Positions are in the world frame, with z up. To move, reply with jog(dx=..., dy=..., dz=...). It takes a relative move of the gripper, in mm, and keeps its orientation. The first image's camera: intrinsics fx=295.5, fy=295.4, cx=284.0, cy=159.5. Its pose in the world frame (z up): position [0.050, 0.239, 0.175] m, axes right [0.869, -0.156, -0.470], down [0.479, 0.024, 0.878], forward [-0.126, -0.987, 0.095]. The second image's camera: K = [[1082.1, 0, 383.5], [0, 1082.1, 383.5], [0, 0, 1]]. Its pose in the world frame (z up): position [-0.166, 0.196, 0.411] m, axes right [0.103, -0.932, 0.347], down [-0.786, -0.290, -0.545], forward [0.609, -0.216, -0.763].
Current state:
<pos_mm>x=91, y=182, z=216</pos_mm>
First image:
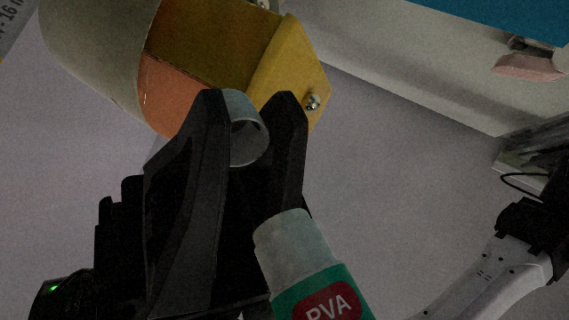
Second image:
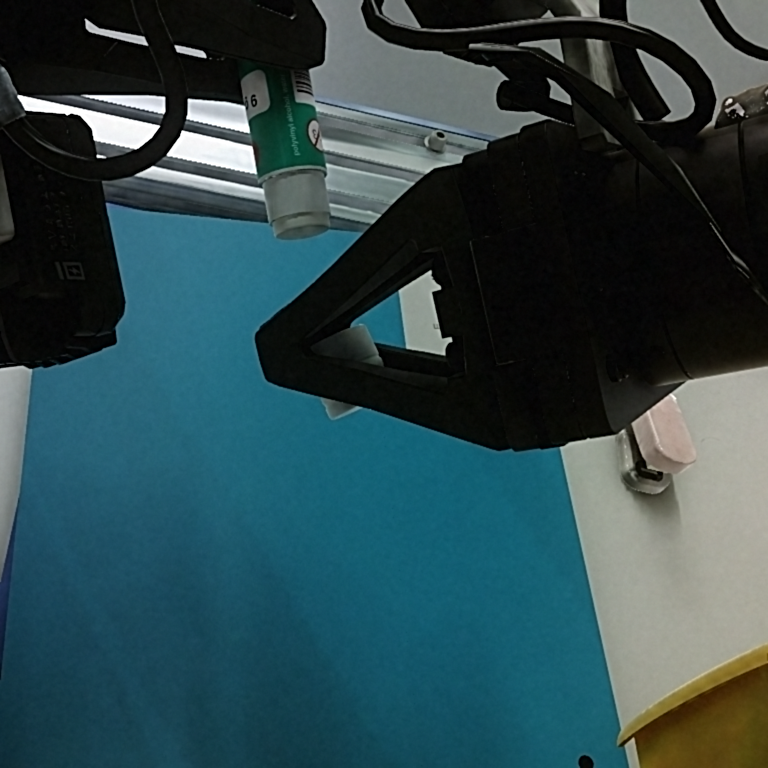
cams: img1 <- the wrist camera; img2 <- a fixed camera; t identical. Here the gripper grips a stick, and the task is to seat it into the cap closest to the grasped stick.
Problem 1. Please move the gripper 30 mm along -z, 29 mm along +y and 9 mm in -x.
jog(dx=-9, dy=29, dz=-30)
